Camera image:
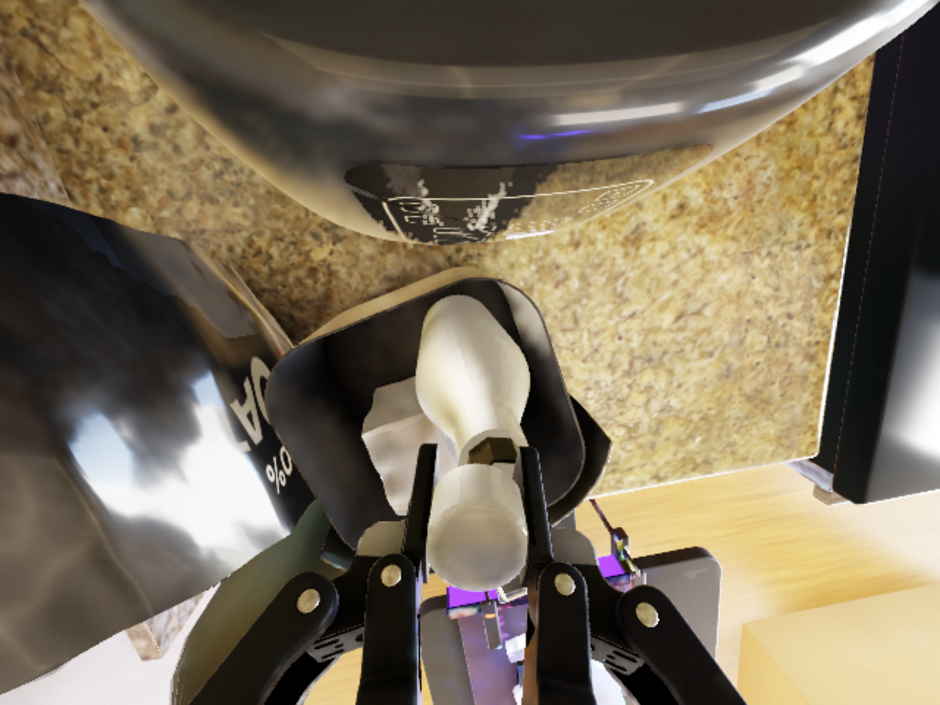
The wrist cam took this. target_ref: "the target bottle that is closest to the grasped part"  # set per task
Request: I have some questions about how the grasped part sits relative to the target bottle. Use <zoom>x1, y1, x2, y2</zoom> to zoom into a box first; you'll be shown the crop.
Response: <zoom>350, 370, 560, 580</zoom>
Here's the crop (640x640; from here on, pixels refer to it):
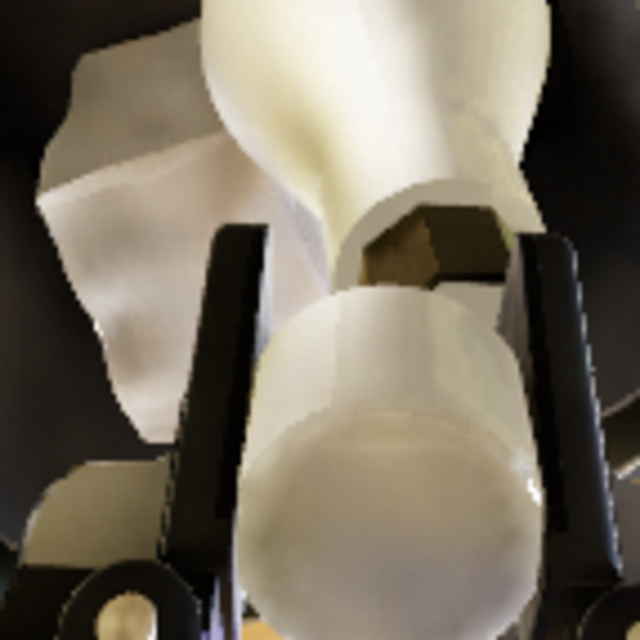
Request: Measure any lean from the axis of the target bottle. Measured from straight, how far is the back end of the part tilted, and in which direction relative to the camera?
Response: 6°, toward the camera
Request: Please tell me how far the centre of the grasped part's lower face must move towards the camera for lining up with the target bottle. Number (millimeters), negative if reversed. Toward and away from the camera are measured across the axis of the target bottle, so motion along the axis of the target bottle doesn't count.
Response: -5.5
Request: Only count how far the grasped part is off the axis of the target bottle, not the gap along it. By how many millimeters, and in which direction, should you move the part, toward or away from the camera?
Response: 5.5 mm away from the camera
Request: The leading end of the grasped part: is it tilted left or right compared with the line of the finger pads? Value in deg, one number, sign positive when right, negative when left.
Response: 1
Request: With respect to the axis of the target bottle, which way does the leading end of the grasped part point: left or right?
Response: right
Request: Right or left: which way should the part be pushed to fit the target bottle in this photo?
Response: It should be pushed to the right.
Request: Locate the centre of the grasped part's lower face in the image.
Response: (387, 414)
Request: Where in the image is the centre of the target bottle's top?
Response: (466, 360)
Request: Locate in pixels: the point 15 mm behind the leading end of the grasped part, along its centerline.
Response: (387, 509)
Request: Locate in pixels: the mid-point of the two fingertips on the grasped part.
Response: (387, 274)
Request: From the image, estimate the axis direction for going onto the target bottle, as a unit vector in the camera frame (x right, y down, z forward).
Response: [-0.09, -0.27, 0.96]
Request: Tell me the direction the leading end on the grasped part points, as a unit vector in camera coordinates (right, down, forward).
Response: [0.02, -0.20, 0.98]
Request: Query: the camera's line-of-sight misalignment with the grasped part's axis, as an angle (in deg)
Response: 34°
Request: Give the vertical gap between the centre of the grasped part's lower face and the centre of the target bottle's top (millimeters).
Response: 13.3 mm
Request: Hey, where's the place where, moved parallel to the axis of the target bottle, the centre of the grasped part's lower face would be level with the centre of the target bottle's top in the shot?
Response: (375, 341)
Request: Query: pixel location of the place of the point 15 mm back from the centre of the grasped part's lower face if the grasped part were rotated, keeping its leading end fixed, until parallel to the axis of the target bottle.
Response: (404, 518)
